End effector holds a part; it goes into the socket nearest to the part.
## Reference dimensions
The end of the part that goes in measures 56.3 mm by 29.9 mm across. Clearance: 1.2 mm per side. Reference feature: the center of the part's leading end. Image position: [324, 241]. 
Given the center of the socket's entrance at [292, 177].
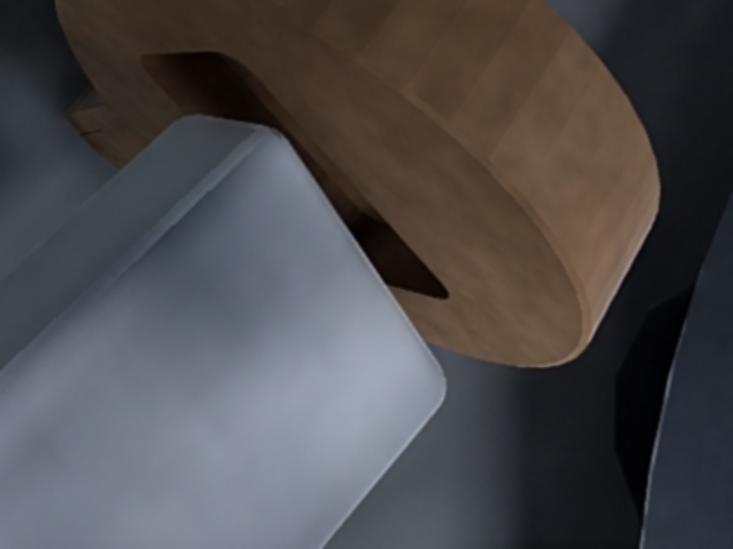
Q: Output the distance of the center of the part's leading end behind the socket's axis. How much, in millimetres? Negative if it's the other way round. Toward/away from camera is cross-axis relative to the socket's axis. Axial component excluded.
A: 0.4

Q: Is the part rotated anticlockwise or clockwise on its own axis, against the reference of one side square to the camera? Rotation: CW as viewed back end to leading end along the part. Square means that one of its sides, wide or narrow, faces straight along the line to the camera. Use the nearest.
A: clockwise

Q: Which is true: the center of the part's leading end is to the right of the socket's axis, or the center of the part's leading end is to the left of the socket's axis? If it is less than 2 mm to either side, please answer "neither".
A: right

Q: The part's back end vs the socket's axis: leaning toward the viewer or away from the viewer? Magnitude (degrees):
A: 1 degree toward

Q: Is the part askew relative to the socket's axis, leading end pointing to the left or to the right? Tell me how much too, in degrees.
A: 9 degrees right

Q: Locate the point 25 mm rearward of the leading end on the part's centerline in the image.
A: [213, 357]

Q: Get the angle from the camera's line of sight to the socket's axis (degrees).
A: 72

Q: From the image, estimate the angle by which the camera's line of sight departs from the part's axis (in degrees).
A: 72

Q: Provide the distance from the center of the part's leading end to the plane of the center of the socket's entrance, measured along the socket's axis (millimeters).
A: 5.4

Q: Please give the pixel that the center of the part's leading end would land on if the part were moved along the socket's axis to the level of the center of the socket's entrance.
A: [343, 214]

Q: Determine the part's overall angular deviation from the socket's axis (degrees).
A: 9

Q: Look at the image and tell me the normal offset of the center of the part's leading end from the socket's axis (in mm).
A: 9.9
